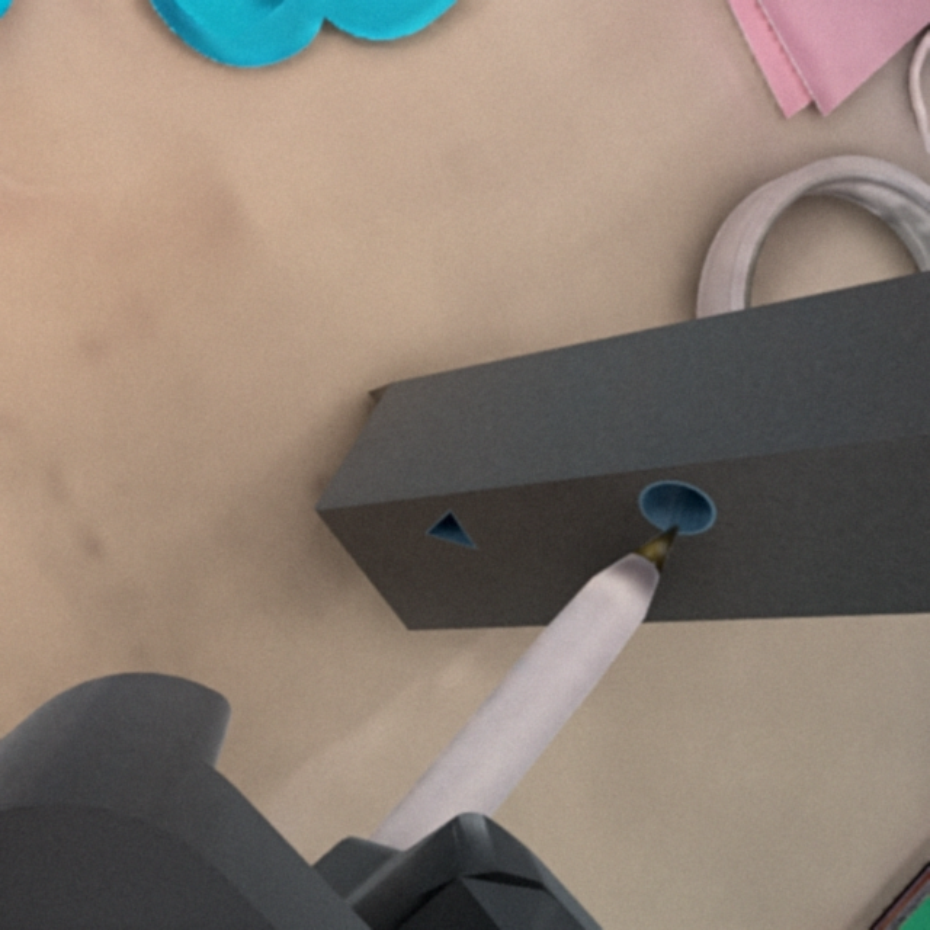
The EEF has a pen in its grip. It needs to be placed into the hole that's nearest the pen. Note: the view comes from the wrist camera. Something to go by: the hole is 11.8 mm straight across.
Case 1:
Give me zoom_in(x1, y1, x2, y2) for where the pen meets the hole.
zoom_in(500, 320, 870, 690)
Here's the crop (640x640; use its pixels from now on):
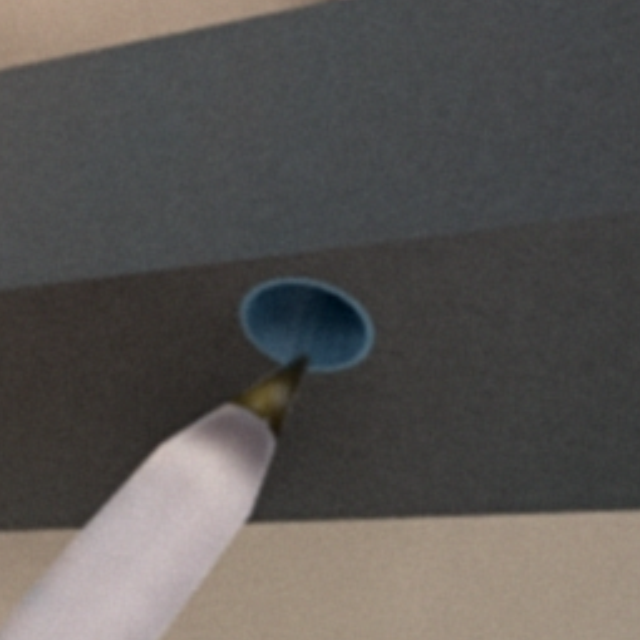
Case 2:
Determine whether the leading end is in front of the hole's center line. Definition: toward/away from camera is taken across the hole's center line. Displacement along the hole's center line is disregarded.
Yes
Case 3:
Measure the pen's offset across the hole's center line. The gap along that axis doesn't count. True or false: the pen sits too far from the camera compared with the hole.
False
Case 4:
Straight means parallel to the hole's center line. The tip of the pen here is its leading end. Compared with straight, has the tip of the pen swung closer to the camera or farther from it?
closer
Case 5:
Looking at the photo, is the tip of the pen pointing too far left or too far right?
It's pointing too far right.
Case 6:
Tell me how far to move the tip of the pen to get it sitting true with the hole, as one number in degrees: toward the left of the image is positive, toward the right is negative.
18°
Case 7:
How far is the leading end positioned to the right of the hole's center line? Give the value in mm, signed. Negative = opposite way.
1
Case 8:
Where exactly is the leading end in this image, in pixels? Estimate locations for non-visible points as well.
(305, 357)
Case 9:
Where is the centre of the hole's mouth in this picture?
(305, 325)
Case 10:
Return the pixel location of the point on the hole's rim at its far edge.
(294, 363)
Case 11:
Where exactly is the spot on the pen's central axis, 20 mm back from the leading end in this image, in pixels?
(182, 507)
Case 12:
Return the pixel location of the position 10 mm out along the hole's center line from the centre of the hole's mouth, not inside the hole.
(281, 402)
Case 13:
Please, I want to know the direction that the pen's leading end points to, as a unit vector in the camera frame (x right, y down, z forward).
[0.63, -0.63, 0.46]
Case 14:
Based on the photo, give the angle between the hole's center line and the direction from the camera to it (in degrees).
48 deg
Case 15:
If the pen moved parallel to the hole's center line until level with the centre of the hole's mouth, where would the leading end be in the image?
(323, 299)
